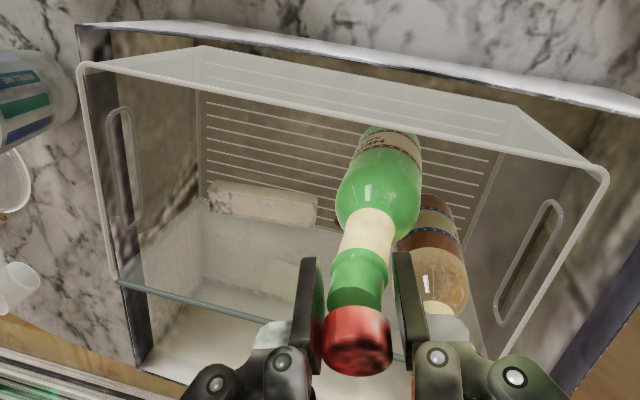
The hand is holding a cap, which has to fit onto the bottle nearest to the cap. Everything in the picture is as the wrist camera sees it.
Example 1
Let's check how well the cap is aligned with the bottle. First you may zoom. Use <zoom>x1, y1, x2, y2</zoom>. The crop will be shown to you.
<zoom>320, 260, 440, 380</zoom>
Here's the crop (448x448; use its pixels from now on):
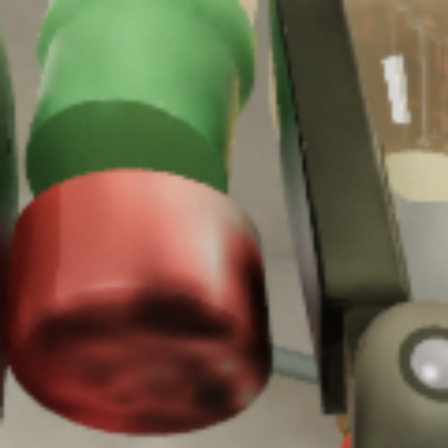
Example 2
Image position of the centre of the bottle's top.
(124, 178)
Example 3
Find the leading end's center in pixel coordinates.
(136, 247)
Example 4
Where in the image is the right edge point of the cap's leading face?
(261, 259)
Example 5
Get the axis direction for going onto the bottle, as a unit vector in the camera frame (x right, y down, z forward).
[0.20, -0.46, 0.87]
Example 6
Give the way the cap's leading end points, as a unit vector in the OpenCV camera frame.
[0.09, -0.60, 0.80]
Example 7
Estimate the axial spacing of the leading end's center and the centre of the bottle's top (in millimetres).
8.6 mm
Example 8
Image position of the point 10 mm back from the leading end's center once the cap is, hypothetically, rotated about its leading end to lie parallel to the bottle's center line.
(124, 329)
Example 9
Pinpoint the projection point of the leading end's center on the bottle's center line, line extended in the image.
(113, 241)
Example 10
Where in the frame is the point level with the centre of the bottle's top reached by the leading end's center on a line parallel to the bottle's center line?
(145, 184)
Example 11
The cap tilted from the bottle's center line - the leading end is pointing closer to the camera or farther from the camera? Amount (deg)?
Closer, 8.5°
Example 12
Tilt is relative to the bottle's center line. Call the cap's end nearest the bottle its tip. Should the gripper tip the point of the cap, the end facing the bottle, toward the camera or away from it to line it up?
Away from it
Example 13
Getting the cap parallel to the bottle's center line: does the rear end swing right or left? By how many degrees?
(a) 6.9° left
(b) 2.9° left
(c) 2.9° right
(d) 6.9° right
a
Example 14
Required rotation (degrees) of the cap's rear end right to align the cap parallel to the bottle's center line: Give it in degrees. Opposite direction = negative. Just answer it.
-6.9
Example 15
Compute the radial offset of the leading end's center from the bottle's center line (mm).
2.3 mm
